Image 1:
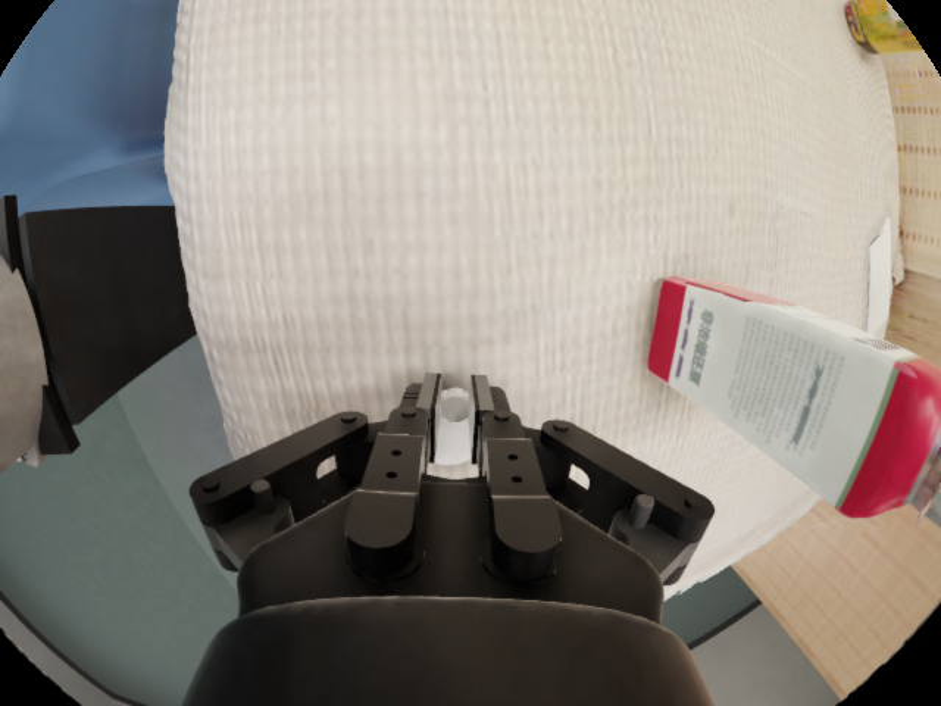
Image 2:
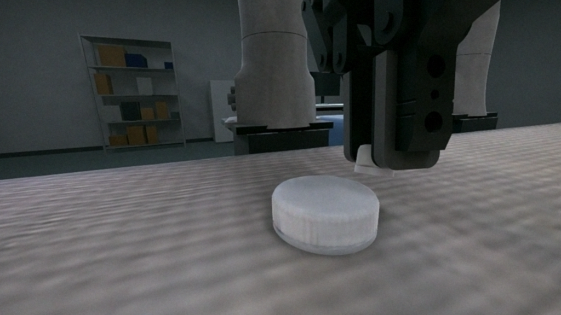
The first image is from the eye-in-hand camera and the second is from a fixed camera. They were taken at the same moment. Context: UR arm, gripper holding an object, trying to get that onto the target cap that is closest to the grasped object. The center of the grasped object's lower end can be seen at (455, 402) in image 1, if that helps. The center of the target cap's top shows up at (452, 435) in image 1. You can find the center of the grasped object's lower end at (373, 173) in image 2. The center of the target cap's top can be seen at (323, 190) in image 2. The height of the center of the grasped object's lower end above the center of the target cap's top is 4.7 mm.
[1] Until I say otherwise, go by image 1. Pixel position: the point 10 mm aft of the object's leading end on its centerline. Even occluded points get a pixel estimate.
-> (454, 409)
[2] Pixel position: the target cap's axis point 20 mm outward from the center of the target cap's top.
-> (459, 459)
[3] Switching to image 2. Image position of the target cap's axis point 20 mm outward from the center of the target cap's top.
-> (325, 137)
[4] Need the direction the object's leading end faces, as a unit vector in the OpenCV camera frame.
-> [-0.11, 0.99, 0.04]
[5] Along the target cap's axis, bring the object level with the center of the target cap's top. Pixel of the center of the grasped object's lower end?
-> (372, 185)
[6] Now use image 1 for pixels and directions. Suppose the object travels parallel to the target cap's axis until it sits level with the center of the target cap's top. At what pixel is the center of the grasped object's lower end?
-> (453, 398)
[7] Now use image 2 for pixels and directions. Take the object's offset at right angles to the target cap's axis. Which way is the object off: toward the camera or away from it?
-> Away from the camera, 11 mm.
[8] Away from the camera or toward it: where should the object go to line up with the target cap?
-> Toward it
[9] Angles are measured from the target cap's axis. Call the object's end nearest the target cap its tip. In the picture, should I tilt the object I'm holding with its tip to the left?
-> No
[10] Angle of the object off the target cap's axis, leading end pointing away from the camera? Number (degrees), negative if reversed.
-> -14.0
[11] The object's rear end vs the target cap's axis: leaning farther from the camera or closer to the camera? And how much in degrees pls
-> 14.0° farther
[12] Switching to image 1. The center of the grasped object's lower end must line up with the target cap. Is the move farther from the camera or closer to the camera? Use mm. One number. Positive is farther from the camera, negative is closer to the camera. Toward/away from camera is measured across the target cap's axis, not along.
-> 19
